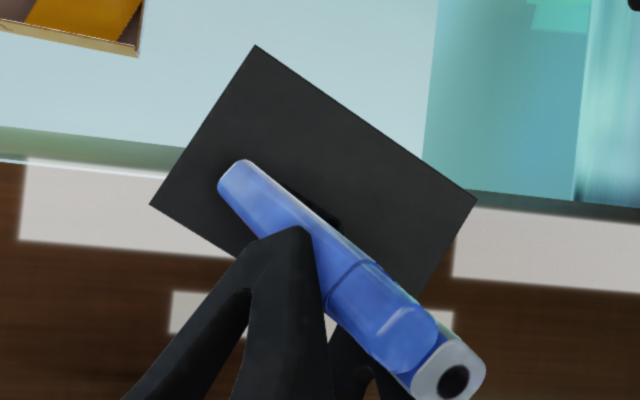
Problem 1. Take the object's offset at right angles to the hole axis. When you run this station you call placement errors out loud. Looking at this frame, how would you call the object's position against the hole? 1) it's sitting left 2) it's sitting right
1
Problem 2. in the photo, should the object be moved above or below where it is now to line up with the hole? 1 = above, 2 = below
2
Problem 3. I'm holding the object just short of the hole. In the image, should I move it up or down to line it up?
down
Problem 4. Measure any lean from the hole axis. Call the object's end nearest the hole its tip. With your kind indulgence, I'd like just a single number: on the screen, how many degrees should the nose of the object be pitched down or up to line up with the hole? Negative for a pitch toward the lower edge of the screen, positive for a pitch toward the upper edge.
-17°
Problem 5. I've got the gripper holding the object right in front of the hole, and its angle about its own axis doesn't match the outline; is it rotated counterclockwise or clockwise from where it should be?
It's rotated 9° clockwise from where it should be.
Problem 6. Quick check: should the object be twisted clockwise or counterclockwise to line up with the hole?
counterclockwise
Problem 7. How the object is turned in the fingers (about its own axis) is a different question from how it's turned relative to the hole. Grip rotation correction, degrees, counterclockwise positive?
+2°
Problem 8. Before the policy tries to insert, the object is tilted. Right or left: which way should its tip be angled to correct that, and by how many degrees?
Right, 14 degrees
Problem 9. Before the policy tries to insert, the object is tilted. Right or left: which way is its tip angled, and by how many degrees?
Left, 14 degrees
